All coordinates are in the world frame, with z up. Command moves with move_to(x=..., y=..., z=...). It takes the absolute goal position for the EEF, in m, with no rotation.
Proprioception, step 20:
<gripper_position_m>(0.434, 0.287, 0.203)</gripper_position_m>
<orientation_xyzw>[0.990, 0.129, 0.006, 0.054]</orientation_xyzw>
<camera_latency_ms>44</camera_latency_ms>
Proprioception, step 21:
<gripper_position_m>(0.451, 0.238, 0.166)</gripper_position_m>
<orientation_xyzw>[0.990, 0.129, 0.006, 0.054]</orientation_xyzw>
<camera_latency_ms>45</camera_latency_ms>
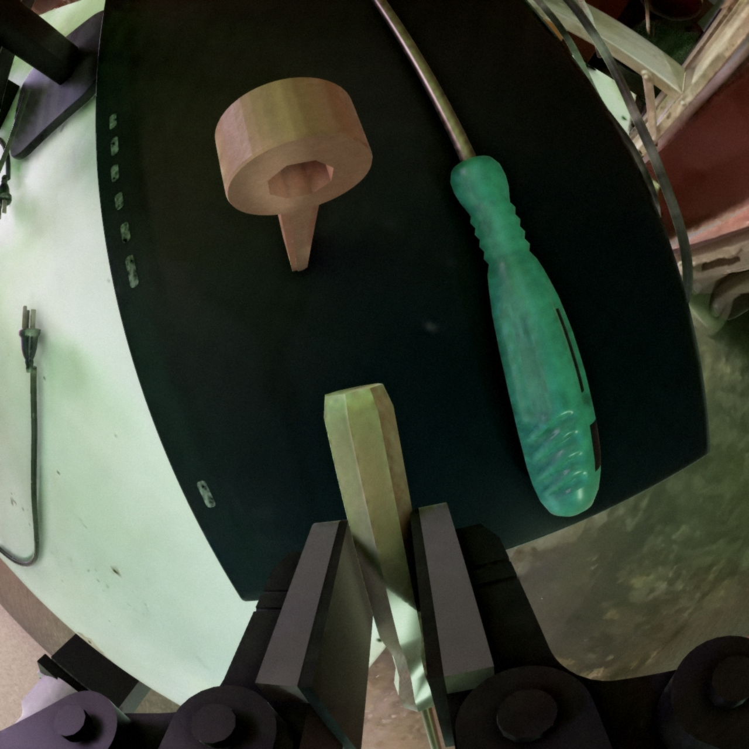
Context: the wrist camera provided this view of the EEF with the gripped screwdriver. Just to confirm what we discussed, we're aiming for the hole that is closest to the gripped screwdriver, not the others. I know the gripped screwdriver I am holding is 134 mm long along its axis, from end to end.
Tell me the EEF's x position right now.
0.451
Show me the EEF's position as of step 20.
(0.434, 0.287, 0.203)
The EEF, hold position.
move_to(x=0.451, y=0.238, z=0.166)
